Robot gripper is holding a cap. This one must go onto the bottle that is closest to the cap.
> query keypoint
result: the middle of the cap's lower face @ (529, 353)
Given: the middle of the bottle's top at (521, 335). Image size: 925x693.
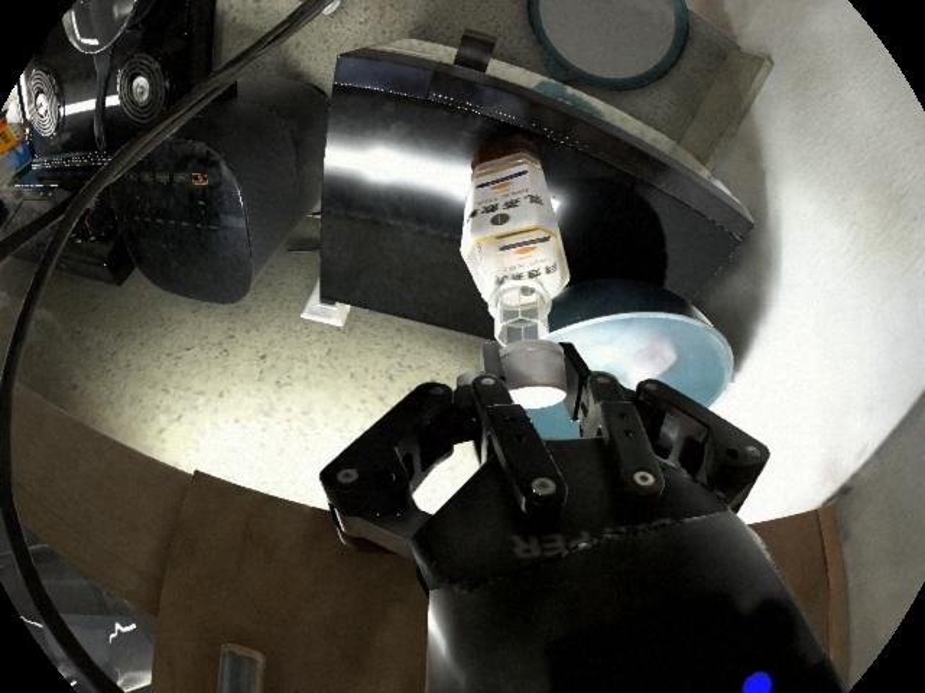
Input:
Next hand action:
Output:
Tilt the cap's rear end 14 degrees to the near side, pivoting on its leading end. Move the cap 3.3 mm left. Then push it straight on.
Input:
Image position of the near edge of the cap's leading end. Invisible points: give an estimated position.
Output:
(529, 338)
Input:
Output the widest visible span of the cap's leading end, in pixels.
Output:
68
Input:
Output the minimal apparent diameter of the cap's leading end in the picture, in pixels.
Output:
28
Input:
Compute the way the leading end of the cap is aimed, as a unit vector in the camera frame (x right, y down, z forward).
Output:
[0.01, -0.90, 0.43]
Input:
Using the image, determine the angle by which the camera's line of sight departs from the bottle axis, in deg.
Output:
49
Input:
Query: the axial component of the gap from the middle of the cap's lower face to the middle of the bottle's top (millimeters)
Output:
11.5
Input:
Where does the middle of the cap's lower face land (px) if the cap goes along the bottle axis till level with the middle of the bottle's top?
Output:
(528, 335)
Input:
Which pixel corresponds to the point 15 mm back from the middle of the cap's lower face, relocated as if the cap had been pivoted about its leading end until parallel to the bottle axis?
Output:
(531, 380)
